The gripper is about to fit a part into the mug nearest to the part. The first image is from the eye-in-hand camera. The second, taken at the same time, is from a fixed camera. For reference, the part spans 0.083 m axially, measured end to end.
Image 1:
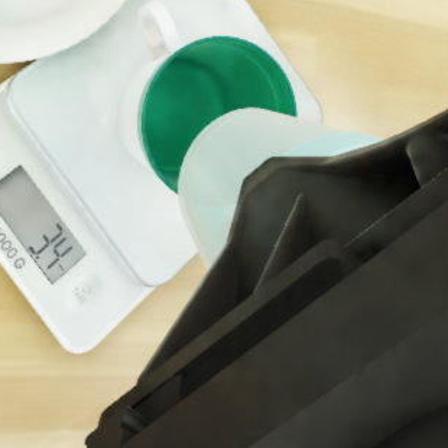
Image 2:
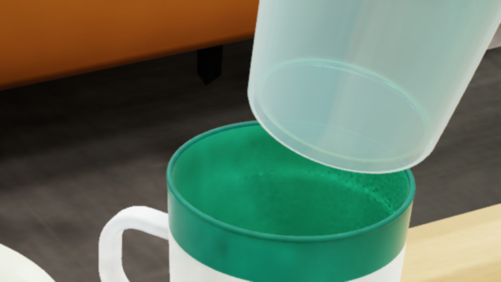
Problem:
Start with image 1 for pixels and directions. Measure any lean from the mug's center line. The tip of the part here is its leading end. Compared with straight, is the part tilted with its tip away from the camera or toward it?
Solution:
It's tilted with its tip toward the camera.
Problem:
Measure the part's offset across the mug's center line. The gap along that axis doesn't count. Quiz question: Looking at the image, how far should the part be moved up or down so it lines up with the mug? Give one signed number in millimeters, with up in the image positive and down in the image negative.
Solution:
+21.1 mm
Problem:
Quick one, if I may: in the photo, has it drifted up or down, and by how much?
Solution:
Down, 21.1 mm
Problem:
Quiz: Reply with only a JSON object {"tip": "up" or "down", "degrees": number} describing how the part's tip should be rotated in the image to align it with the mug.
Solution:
{"tip": "down", "degrees": 11}
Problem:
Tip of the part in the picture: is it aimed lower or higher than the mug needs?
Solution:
higher
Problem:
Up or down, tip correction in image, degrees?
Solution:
Down 11°
